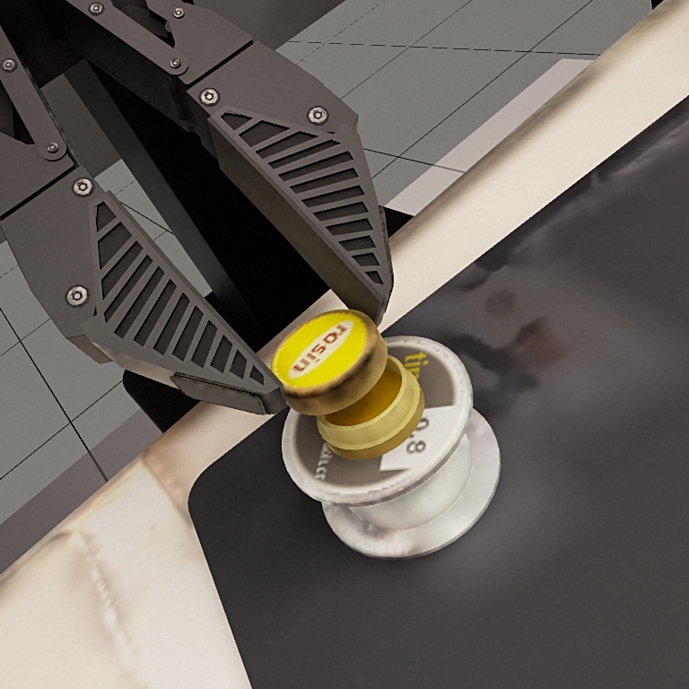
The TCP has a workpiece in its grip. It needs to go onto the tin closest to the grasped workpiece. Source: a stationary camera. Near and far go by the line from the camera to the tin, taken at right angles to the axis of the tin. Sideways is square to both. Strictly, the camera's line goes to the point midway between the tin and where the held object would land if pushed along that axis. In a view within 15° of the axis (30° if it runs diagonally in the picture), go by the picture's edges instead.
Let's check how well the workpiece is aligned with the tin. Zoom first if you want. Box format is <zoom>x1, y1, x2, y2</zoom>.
<zoom>240, 310, 450, 520</zoom>
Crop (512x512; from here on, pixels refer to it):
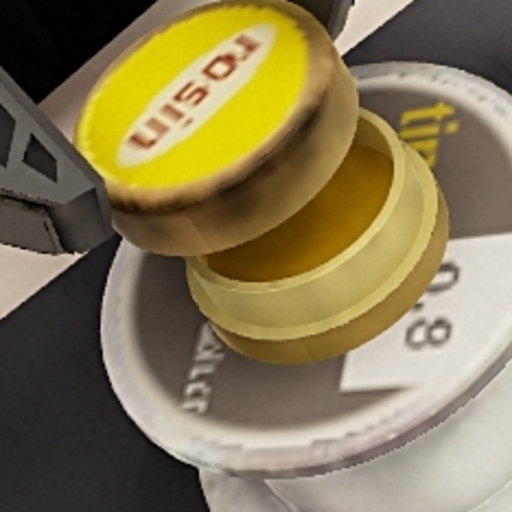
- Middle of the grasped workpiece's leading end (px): (227, 143)
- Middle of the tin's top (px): (287, 192)
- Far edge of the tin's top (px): (247, 124)
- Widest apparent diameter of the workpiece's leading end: 282 px
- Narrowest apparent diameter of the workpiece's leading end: 180 px
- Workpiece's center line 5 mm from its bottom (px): (207, 112)
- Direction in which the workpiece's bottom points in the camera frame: [0.40, 0.67, 0.62]
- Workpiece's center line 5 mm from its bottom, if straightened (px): (208, 111)
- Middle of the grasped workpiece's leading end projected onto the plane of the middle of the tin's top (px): (258, 195)
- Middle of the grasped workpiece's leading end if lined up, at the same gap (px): (257, 139)

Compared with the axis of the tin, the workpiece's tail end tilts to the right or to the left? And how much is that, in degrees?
1° left

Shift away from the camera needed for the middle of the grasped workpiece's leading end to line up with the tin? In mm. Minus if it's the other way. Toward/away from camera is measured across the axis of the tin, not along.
-1.9

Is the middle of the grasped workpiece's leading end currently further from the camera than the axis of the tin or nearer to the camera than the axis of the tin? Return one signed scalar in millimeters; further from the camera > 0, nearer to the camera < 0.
+1.9
